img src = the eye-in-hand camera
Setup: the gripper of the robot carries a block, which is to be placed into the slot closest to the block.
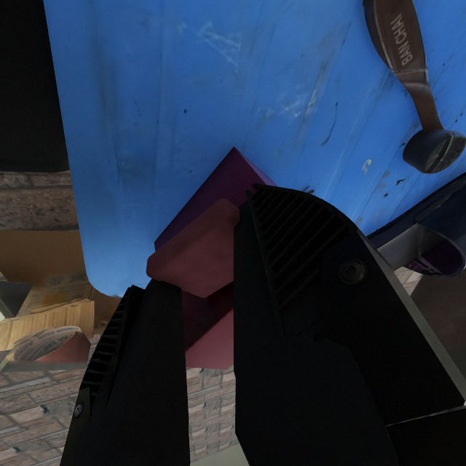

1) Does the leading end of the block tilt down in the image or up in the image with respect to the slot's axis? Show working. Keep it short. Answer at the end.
Leading end at (238, 269)
30 mm back along its center line: (194, 245)
If it were straight, that would be at (192, 249)
The difference has a component of 4.5 px up in the image
At about 2.28 px/mm, that's 4.5 / 2.28 = 2.0 mm
Its tail end leans asin(2.0 / 30) = 4° that way, so its leading end points down in the image
Final answer: Down
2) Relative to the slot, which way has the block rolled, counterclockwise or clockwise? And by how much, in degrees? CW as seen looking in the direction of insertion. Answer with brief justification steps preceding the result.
Across its leading end, its midline runs from (204, 290) to (278, 244)
Matched to the slot, that would run from (205, 299) to (274, 236)
So it's rolled about 12° clockwise
Final answer: 12 deg clockwise
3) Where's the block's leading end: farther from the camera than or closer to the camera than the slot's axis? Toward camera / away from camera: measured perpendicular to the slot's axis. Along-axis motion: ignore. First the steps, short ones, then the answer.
Leading end at (238, 269), slot at (239, 264)
Gap along the axis ≈ 6.3 mm
Pushed straight in, it lands at (246, 273)
Its miss has a component of 9.8 px closer to the camera
Scale that way ≈ 1.28 px/mm
Offset = 9.8 / 1.28 = 7.7 mm
Final answer: Closer
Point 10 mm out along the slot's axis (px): (226, 258)
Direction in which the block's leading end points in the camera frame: [0.66, 0.44, 0.61]
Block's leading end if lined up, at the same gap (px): (231, 260)
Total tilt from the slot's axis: 4 deg
